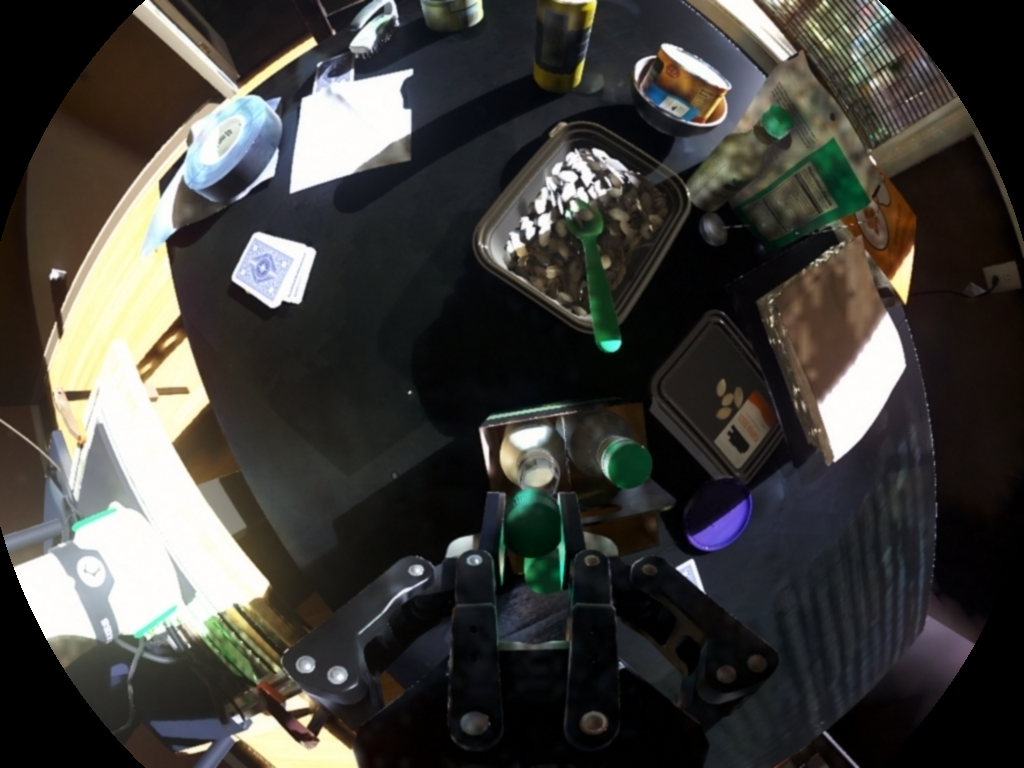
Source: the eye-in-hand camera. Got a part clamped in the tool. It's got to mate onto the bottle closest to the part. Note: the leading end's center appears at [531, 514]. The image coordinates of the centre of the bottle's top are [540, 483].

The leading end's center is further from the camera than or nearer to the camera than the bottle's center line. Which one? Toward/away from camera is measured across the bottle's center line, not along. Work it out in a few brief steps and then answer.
Leading end at [531, 514], bottle at [540, 483]
Gap along the axis ≈ 36.0 mm
Pushed straight on, it lands at [528, 490]
Its miss has a component of 5.2 px further from the camera
Scale that way ≈ 1.78 px/mm
Offset = 5.2 / 1.78 = 2.9 mm
=> Further
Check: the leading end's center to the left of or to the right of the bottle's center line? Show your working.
Leading end at [531, 514], bottle at [540, 483]
Gap along the axis ≈ 36.0 mm
Pushed straight on, it lands at [528, 490]
Its miss has a component of 12.3 px to the left
Scale that way ≈ 1.9 px/mm
Offset = 12.3 / 1.9 = 6.5 mm
=> Left
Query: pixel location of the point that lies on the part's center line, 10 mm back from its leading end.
[531, 524]
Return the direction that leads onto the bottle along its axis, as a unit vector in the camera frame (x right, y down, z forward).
[0.01, -0.02, 1.00]
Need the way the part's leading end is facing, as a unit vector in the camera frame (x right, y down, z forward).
[0.04, -0.06, 1.00]
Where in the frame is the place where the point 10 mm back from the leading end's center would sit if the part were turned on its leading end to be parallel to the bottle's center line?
[532, 523]
